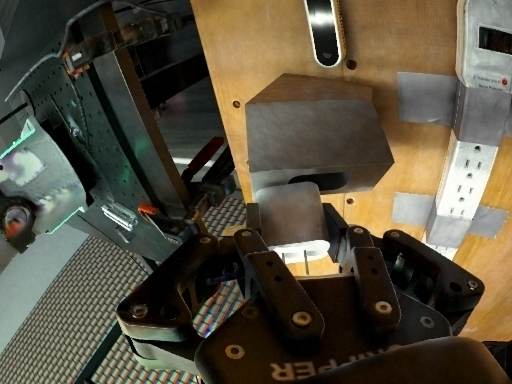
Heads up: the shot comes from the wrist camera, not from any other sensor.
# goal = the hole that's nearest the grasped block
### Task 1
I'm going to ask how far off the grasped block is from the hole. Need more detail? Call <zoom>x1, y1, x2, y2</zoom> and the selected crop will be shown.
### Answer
<zoom>190, 160, 410, 380</zoom>
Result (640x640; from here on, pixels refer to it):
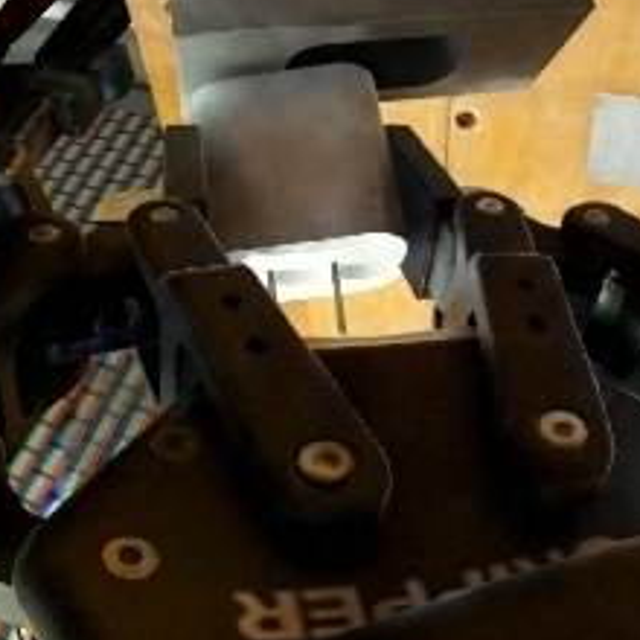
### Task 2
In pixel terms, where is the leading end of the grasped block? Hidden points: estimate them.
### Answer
[283, 108]
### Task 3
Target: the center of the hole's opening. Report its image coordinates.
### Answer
[375, 67]
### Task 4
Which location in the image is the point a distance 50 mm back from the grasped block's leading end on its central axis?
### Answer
[306, 312]
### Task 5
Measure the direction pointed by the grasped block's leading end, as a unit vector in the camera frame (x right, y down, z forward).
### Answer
[-0.03, -0.78, 0.62]
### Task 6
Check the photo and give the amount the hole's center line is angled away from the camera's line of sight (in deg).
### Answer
66°
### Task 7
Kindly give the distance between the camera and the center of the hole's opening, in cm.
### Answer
17.8 cm
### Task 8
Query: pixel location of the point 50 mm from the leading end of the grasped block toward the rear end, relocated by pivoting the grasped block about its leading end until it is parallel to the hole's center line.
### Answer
[309, 326]
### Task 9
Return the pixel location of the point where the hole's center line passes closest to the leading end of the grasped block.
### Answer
[380, 95]
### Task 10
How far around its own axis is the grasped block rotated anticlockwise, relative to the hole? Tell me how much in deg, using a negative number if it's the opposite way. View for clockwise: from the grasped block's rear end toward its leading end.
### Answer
9
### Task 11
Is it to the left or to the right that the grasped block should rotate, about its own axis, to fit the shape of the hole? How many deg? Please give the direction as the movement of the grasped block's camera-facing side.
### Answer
Right, 9°
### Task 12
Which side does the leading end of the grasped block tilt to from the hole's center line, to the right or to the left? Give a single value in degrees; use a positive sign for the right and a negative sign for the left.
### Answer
-1
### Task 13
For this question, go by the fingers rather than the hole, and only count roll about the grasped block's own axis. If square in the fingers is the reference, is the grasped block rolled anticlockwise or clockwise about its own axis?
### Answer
Anticlockwise
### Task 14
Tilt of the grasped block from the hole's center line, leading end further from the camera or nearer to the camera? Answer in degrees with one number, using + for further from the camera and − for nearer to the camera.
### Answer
15
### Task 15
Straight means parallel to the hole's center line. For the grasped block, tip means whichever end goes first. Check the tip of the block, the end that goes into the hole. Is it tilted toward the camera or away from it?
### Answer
Away from it
